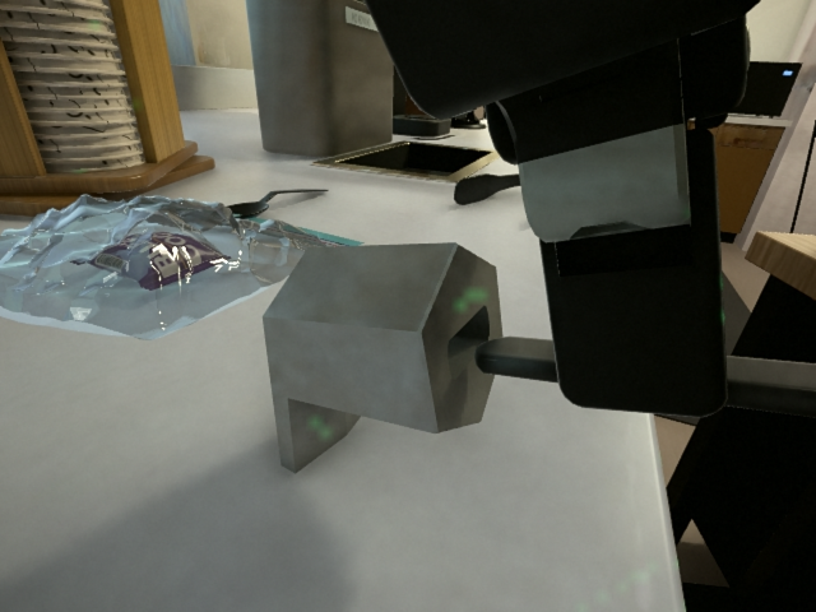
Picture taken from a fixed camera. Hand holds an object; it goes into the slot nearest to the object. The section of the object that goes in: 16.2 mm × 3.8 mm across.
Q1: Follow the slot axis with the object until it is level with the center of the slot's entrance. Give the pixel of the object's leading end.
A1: (468, 350)
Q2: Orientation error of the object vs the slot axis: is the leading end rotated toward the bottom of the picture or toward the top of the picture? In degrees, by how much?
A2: Down, 0.3°
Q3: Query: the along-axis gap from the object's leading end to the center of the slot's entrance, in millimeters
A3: 2 mm
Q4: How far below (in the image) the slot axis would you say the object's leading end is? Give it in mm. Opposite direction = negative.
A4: +2
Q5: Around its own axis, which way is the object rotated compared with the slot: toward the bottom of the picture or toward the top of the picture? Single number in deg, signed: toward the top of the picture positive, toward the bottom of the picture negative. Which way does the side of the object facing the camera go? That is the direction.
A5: +11.2
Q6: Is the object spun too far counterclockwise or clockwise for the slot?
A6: Clockwise
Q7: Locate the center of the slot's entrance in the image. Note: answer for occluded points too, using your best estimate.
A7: (470, 340)
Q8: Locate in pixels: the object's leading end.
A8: (478, 351)
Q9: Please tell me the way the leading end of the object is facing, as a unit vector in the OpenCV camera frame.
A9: [-0.84, -0.04, 0.54]
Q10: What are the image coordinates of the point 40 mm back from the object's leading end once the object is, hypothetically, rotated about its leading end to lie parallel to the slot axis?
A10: (715, 378)
